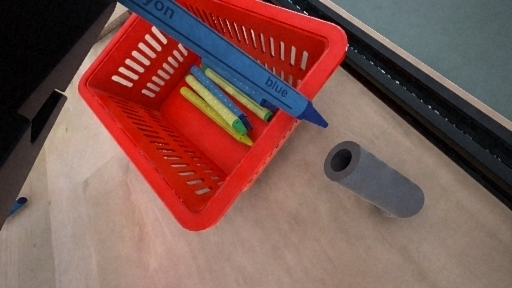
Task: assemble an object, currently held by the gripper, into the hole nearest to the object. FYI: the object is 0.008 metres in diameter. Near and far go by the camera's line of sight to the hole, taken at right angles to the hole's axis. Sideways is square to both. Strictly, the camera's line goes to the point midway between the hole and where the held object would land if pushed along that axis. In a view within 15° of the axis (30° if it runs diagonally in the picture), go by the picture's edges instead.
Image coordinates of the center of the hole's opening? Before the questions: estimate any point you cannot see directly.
[340, 160]

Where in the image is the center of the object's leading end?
[326, 126]

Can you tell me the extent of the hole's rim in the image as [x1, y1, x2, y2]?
[330, 148, 351, 171]

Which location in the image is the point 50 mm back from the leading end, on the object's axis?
[205, 42]

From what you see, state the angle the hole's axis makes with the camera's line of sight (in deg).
49 degrees

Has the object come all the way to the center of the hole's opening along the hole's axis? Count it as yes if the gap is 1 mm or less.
No

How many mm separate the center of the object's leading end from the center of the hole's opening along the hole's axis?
10 mm

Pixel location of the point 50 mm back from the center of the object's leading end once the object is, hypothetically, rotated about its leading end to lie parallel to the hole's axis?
[205, 43]

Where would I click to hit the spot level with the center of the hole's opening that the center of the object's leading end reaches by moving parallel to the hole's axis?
[345, 138]

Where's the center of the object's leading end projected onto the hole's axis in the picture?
[321, 148]

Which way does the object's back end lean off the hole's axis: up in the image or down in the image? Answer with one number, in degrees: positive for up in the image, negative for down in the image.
0

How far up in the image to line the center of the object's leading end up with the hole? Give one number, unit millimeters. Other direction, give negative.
-8

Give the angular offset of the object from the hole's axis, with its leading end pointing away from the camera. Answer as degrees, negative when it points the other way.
3

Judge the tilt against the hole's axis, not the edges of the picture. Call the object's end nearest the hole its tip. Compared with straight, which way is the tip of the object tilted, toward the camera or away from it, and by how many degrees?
Away from the camera, 3°

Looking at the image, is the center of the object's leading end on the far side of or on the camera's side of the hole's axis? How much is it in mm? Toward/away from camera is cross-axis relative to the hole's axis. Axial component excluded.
Far side, 5 mm

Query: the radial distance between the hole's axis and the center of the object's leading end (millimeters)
9 mm
